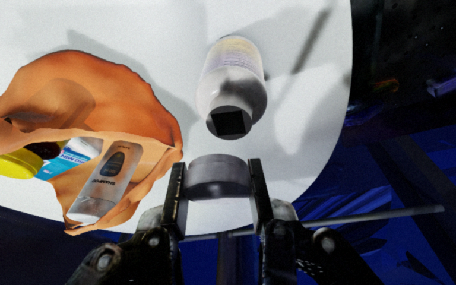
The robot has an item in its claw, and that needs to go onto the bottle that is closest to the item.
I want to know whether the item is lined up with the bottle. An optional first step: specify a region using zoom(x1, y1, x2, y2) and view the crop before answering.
zoom(170, 40, 330, 200)
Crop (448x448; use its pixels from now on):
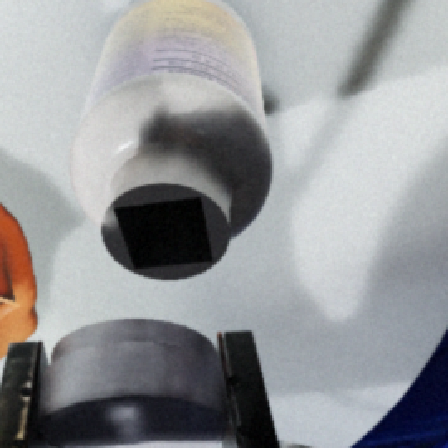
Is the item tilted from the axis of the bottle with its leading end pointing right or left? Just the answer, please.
left
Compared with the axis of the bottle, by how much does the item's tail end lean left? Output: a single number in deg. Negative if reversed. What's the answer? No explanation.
-6
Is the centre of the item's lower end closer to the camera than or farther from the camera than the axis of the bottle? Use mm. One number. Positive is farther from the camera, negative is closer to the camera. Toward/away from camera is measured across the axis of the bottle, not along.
9.9
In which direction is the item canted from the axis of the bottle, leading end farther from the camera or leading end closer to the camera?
closer
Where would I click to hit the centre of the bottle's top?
(165, 236)
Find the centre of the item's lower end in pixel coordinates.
(135, 360)
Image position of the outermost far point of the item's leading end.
(132, 393)
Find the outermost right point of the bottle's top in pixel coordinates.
(229, 242)
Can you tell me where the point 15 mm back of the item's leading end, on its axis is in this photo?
(134, 427)
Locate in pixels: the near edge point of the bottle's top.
(171, 182)
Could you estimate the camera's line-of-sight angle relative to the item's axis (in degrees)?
64 degrees
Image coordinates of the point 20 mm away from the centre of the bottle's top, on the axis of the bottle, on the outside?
(160, 296)
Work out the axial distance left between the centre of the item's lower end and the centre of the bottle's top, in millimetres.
30.8 mm
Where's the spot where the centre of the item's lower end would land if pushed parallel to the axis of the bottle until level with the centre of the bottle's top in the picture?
(146, 263)
